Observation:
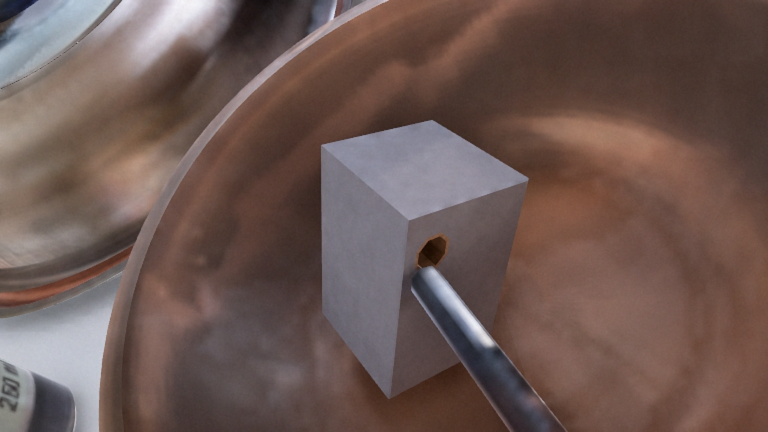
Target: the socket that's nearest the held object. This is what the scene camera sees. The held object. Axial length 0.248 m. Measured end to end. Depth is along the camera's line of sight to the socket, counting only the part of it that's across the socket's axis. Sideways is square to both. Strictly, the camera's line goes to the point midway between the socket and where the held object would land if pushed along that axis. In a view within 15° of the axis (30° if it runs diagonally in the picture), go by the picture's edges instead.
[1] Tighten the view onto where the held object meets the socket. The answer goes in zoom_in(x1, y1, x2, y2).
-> zoom_in(360, 230, 520, 390)
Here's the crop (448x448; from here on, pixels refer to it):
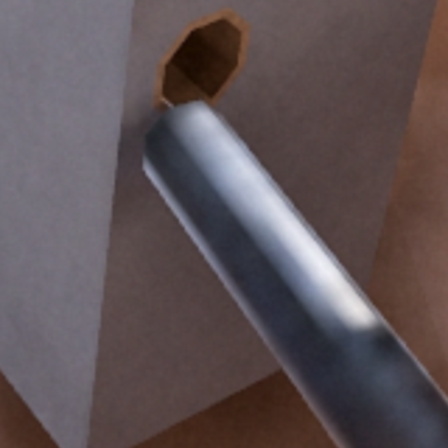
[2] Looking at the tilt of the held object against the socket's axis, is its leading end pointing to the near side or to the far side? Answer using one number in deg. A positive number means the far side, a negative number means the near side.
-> 14
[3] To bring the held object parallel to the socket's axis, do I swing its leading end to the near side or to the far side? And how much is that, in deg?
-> Near side, 14°
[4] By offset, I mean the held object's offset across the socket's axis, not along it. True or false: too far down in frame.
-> True
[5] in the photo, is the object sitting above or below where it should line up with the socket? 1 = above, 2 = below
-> 2
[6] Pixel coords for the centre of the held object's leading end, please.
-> (180, 139)
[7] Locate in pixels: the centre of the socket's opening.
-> (202, 65)
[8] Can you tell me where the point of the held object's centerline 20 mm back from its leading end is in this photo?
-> (289, 285)
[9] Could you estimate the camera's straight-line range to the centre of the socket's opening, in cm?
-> 12.6 cm
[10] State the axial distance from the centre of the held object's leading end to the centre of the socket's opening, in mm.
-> 1.5 mm
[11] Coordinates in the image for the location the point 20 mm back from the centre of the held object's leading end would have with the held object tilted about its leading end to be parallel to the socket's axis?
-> (337, 289)
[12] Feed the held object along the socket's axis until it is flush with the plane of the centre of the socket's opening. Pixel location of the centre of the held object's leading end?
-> (169, 128)
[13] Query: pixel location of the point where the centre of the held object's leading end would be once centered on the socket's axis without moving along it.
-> (213, 75)
